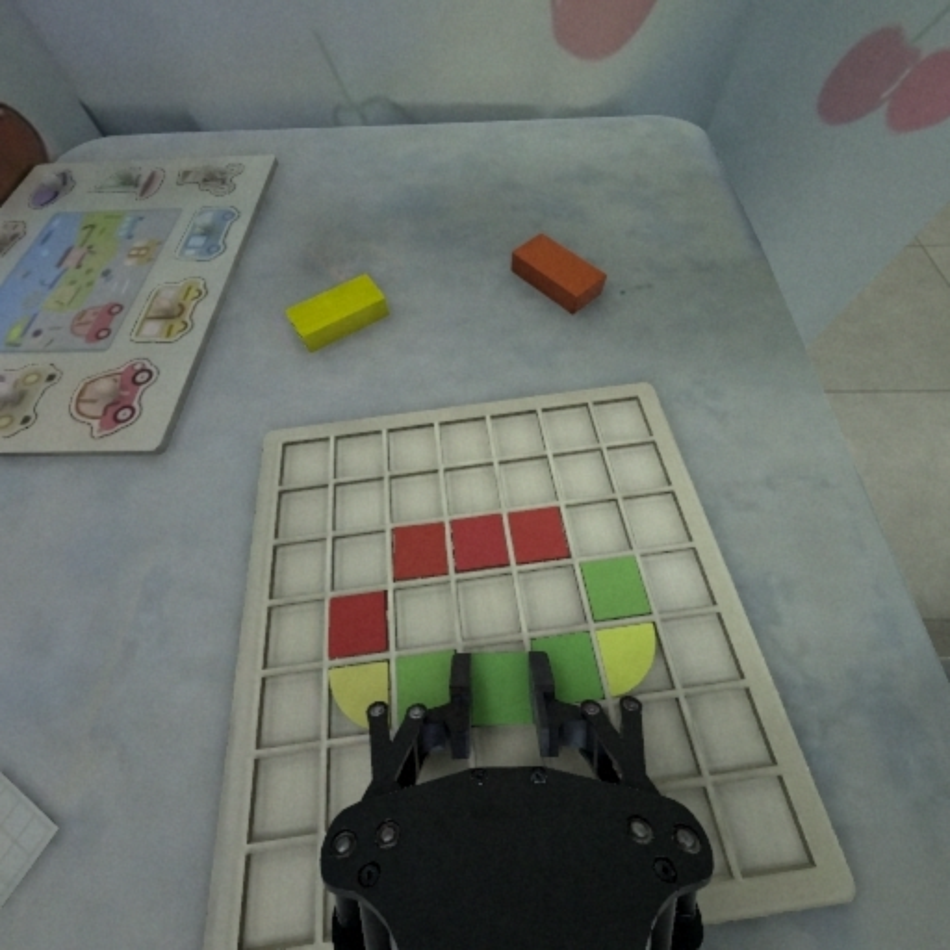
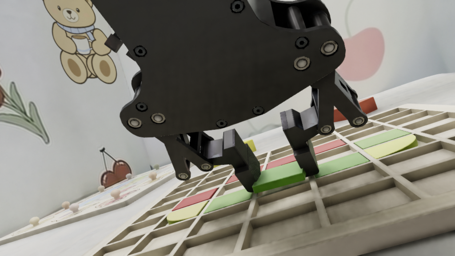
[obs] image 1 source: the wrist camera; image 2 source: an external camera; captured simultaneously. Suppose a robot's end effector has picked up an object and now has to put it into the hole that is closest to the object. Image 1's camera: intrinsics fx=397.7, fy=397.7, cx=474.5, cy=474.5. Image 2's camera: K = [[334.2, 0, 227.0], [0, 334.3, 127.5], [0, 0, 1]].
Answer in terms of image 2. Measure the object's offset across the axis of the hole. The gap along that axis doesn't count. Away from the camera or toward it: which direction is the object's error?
Toward the camera.

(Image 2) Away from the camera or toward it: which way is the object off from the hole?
toward

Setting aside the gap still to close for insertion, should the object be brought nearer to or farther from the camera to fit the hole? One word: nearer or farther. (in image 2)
farther

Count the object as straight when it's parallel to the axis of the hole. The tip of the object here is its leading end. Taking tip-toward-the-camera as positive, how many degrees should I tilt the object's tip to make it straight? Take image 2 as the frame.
2.8 degrees

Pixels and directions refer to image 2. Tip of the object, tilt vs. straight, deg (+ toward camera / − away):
-2.8°

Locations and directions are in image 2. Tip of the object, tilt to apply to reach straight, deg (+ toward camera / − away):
2.8°
